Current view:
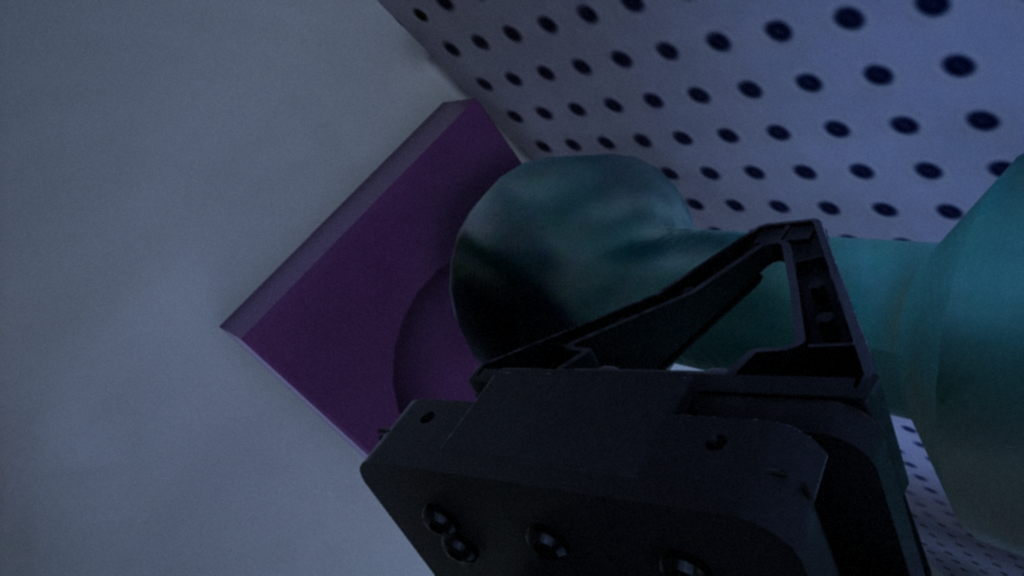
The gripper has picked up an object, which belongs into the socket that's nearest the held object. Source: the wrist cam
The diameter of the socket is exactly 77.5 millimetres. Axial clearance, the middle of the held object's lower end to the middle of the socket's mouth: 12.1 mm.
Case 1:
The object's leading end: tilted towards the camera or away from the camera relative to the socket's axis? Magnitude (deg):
towards, 1°

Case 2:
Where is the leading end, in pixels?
[530, 273]

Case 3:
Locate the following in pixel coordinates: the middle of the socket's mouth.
[493, 357]

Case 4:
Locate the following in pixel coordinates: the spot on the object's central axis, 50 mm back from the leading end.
[641, 289]

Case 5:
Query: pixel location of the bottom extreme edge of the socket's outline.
[464, 467]

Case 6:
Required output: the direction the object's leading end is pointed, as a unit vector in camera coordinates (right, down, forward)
[-0.60, -0.11, 0.79]

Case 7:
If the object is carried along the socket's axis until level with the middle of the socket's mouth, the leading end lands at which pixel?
[509, 269]

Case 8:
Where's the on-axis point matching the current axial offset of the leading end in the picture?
[514, 364]
